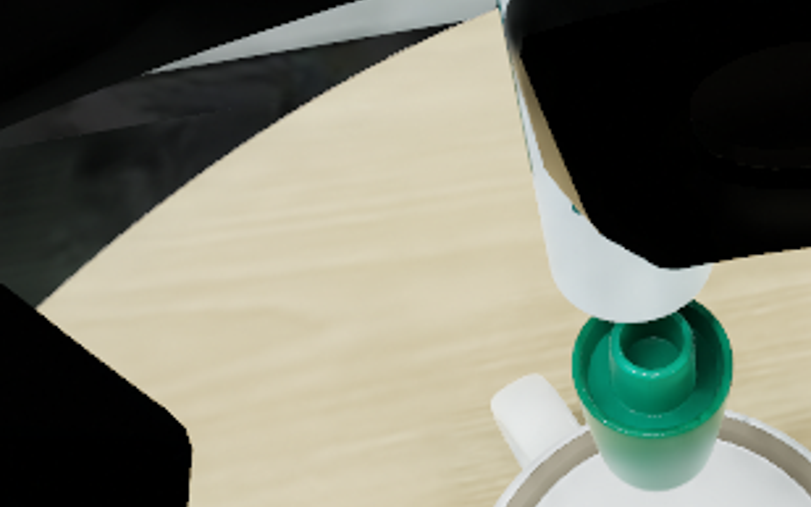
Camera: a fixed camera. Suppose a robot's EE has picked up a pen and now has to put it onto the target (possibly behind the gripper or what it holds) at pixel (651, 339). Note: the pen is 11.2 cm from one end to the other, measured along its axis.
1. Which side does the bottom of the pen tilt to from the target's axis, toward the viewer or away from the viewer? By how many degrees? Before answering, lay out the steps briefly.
Bottom at [632, 254]
10 mm back along its center line: [626, 198]
If it were straight, that would be at [628, 203]
The difference has a component of 5.2 px away from the viewer
At about 7.96 px/mm, that's 5.2 / 7.96 = 0.7 mm
Its upper end leans asin(0.7 / 10) = 4° that way, so its bottom points toward the viewer
=> Toward, 4°
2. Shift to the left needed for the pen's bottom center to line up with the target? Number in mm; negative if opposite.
-1.6
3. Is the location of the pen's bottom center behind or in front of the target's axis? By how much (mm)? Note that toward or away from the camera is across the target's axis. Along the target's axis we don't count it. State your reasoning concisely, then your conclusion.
Bottom at [632, 254], target at [651, 339]
Gap along the axis ≈ 5.1 mm
Pushed straight on, it lands at [633, 278]
Its miss has a component of 61.9 px away from the viewer
Scale that way ≈ 7.83 px/mm
Offset = 61.9 / 7.83 = 7.9 mm
=> Behind, 7.9 mm
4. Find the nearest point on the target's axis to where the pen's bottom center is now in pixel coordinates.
[650, 317]
